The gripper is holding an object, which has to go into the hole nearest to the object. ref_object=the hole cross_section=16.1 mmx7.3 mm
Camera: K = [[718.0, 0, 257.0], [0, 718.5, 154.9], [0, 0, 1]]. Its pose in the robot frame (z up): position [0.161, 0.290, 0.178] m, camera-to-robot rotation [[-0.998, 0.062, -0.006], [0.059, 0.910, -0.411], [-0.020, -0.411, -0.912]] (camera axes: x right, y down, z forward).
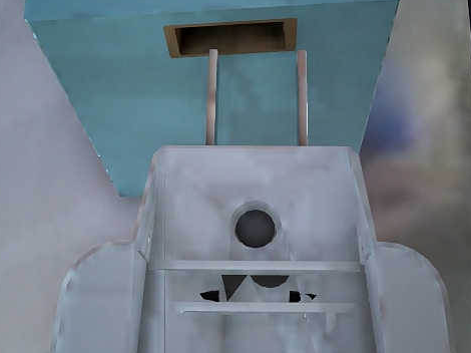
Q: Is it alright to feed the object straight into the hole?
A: No. Swing the object's tail end 4.0 deg to the right and 3.1 deg toward the viewer, pivoting on its leading end. Move the object 4 mm to the left. Then guide it straight in.
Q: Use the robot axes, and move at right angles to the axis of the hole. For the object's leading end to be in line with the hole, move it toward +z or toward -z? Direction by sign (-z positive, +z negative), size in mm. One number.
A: 0
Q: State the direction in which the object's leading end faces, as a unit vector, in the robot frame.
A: [-0.07, -1.00, 0.05]
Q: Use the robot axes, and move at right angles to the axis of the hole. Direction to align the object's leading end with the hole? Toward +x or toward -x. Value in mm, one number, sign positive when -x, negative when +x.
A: -4
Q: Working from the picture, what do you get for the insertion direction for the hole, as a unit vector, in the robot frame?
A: [0.00, -1.00, 0.00]
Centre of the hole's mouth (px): (231, 38)
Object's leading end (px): (257, 57)
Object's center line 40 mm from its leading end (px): (254, 338)
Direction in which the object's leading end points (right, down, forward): [0.01, -0.93, 0.36]
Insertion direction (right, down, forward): [-0.06, -0.91, 0.41]
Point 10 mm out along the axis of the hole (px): (234, 98)
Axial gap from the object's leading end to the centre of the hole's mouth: 4 mm
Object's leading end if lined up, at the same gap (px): (232, 59)
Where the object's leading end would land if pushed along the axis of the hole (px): (256, 36)
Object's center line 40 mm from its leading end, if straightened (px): (276, 335)
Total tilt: 5.0 deg
